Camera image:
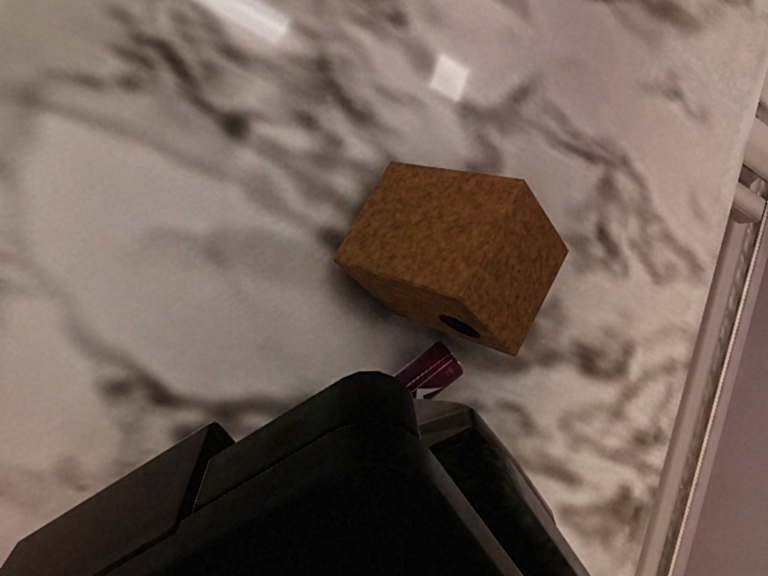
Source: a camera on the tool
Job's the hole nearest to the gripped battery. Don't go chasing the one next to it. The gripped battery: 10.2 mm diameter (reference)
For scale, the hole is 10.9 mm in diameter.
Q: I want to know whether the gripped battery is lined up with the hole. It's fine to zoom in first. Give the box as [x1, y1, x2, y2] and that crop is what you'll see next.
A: [370, 300, 520, 450]
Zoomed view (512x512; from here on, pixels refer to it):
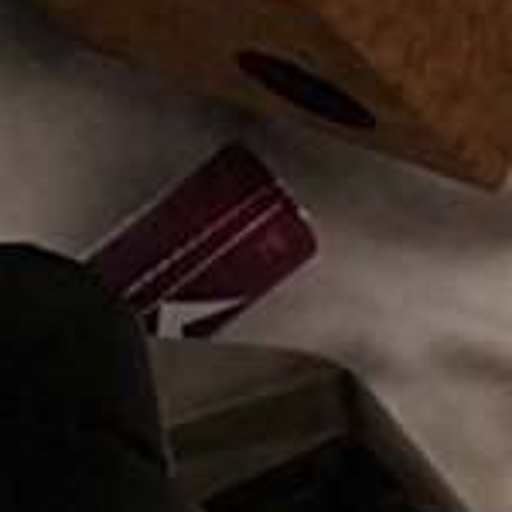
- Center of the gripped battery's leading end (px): (280, 192)
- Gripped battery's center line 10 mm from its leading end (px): (171, 278)
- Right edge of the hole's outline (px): (377, 128)
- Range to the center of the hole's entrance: 15.4 cm
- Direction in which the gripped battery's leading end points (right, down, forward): [0.79, -0.60, 0.14]

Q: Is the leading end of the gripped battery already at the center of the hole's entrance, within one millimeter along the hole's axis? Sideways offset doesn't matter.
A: No
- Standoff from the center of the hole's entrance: 5.5 mm
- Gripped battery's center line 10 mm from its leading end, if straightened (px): (215, 315)
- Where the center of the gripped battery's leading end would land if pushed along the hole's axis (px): (315, 125)

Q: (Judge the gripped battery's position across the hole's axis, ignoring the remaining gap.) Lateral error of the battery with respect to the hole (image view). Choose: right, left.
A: Right

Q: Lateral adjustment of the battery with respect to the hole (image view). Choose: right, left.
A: Left

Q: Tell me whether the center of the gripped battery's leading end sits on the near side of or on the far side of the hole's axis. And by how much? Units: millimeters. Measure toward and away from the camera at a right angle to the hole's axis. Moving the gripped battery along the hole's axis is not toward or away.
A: 8.6 mm to the far side

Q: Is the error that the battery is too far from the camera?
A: Yes

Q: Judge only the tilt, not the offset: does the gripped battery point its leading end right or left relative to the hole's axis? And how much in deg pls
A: 23° right
